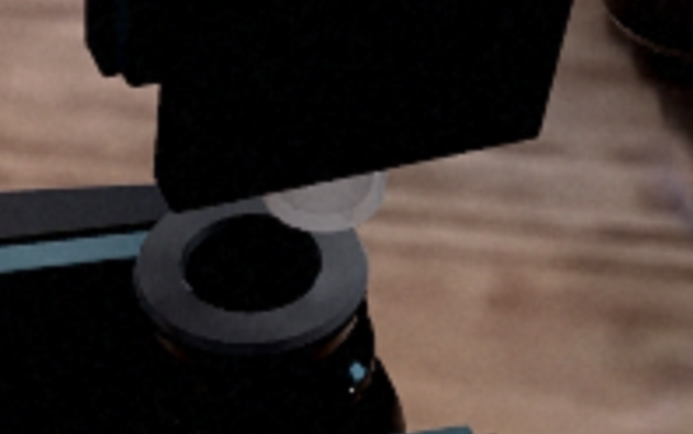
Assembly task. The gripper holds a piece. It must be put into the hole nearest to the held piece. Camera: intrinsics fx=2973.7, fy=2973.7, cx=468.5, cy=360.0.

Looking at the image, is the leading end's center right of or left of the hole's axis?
right
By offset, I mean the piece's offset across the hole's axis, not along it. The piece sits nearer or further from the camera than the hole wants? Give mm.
Further, 2 mm.
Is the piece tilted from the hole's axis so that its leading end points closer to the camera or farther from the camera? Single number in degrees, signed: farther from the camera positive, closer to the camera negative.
3
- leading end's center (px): [322, 188]
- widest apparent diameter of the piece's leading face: 126 px
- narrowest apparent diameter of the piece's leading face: 89 px
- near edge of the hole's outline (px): [252, 310]
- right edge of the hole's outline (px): [318, 260]
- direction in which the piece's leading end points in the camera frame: [-0.06, 0.66, 0.75]
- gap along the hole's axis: 6 mm
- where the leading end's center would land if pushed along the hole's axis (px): [324, 243]
